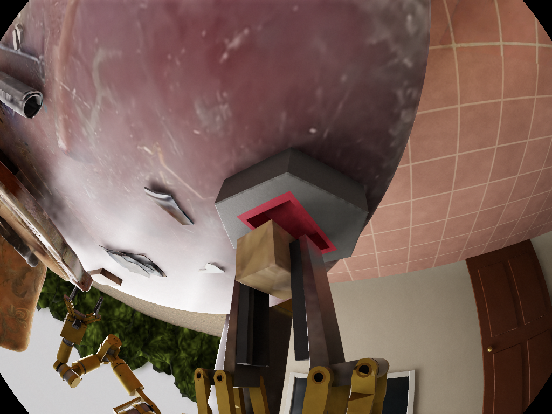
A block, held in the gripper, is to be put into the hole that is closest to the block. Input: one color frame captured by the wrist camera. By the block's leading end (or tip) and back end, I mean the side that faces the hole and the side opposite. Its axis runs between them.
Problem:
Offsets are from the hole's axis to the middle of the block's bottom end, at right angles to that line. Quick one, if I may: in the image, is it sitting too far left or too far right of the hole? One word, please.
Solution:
left
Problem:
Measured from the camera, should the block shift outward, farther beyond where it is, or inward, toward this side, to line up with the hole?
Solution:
Inward
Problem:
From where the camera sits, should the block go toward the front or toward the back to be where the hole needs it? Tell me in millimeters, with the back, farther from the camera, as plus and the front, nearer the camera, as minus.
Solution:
-5 mm
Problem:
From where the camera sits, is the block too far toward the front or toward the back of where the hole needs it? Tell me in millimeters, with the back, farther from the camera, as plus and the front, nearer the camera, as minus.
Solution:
+5 mm
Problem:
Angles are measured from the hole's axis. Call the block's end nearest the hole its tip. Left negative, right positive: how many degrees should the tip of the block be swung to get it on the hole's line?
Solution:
11.4°
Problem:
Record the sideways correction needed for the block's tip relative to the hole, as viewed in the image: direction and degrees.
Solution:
Right, 11.4°
